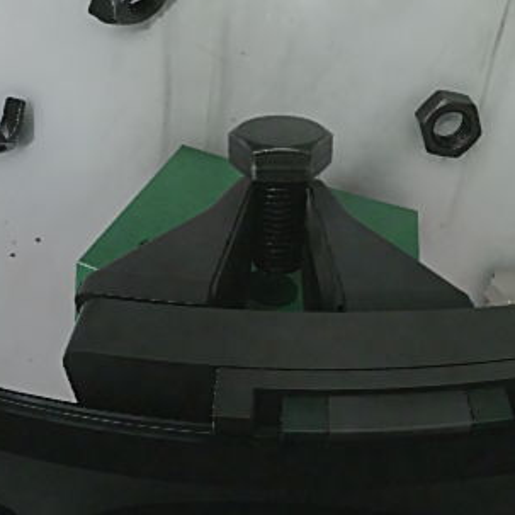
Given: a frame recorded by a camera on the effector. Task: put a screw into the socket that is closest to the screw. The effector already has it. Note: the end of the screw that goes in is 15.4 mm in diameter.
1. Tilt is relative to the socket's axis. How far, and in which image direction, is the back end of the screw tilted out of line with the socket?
12° to the left
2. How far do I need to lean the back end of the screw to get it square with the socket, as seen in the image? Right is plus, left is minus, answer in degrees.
12°
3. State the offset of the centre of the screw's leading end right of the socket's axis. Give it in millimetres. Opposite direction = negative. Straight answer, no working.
0.5
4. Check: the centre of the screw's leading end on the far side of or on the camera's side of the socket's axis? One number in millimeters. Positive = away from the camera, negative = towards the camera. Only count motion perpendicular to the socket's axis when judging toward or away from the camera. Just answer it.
-2.3
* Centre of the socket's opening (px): x=270, y=287
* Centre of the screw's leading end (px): x=279, y=262
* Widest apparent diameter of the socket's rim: 58 px
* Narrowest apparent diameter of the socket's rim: 36 px
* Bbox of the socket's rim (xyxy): [242, 269, 298, 307]
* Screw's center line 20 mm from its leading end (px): x=280, y=199
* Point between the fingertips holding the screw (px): x=279, y=200
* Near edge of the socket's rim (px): x=265, y=305
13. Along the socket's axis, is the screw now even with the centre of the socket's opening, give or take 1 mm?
No
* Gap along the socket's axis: 11.7 mm
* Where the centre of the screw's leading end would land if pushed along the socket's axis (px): x=270, y=292
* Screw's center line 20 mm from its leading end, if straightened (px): x=295, y=203
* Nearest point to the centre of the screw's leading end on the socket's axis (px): x=279, y=257
